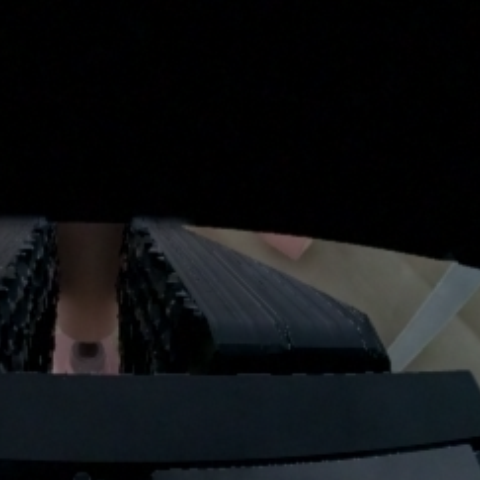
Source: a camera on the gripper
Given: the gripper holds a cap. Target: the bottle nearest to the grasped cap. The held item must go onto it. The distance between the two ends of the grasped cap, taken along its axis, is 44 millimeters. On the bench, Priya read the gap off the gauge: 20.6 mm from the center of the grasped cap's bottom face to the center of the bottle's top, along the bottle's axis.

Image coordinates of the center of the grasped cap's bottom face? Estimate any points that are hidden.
[87, 315]

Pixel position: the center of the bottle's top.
[87, 349]

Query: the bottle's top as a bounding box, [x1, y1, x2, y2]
[71, 335, 104, 363]

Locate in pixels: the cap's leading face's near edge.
[86, 342]

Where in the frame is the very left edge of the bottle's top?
[71, 348]

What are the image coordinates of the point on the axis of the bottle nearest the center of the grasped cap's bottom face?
[89, 308]

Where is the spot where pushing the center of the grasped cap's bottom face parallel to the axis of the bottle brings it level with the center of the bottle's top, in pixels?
[86, 356]

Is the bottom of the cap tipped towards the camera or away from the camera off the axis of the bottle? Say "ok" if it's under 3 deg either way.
ok

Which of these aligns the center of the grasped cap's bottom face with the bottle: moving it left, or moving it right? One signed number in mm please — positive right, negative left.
0

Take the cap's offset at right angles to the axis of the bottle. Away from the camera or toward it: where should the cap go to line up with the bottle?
Away from it

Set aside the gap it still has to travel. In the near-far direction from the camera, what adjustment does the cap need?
Move it farther from the camera.

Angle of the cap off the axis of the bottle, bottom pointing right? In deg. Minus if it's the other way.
1

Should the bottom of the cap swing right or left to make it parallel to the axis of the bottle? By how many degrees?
left, 1 deg
